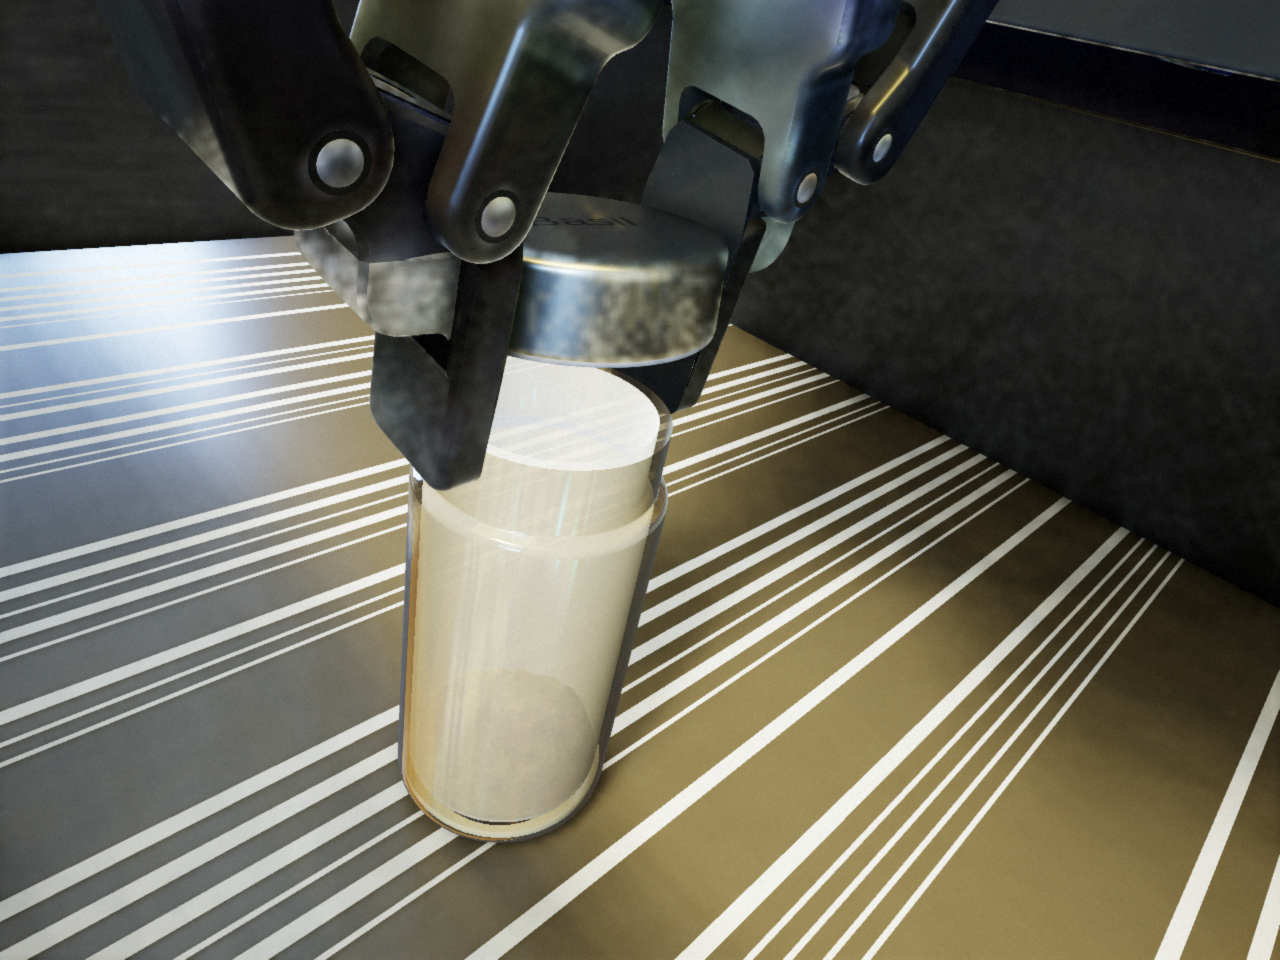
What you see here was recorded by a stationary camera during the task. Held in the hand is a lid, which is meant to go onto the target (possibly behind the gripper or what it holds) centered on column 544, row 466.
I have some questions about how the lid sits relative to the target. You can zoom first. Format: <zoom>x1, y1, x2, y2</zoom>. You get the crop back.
<zoom>250, 30, 810, 590</zoom>
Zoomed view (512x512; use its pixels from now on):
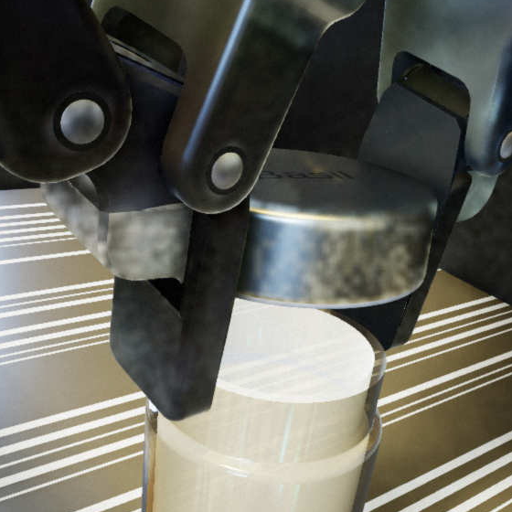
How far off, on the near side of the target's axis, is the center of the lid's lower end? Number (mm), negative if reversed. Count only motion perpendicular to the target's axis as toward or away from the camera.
-2.2
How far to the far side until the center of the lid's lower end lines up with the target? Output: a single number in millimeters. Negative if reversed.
-2.2
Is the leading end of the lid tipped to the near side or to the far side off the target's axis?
Near side
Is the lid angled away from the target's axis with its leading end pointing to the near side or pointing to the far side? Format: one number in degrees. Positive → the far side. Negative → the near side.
-3
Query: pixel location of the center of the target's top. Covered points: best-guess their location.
(268, 399)
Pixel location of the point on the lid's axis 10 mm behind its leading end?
(300, 199)
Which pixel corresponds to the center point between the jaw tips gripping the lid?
(268, 360)
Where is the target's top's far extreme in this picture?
(277, 345)
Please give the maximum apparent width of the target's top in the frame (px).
232
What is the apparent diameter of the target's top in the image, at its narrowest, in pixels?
123
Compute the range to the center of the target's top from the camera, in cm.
13.8 cm
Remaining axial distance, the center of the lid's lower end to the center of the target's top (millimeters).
27.0 mm
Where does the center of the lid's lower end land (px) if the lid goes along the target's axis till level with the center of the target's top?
(275, 393)
